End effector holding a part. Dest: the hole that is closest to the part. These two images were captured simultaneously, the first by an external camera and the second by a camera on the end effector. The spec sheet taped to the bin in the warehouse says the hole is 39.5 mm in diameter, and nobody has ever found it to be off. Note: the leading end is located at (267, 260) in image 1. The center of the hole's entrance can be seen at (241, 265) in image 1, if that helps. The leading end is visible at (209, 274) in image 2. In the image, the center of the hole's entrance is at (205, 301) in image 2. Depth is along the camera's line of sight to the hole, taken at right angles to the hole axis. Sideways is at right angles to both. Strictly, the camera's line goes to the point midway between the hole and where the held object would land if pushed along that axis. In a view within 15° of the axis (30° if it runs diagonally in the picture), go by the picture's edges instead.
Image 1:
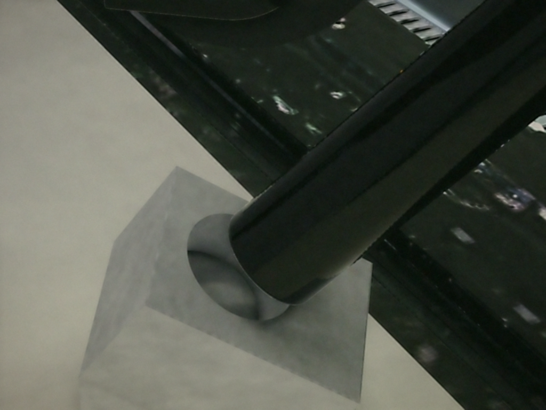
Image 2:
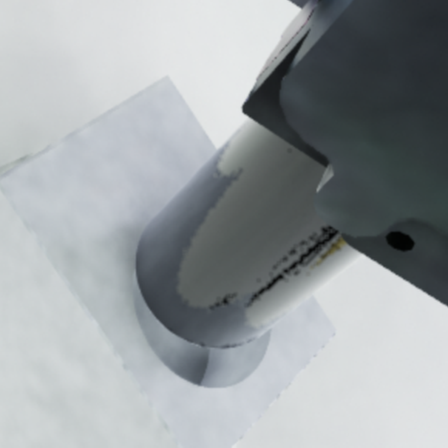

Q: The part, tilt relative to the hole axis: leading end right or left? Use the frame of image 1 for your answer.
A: left
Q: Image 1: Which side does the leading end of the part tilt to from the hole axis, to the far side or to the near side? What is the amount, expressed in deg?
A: near side, 15°
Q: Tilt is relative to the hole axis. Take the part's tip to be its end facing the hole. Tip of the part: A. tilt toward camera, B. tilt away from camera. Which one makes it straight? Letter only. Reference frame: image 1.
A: B
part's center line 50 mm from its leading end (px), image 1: (380, 166)
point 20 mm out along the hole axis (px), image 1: (274, 232)
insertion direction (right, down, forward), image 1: [-0.51, 0.55, 0.66]
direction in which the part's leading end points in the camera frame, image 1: [-0.68, 0.58, 0.44]
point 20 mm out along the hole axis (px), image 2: (264, 274)
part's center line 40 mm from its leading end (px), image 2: (289, 201)
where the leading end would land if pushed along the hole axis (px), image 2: (190, 283)
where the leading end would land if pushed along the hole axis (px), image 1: (256, 271)
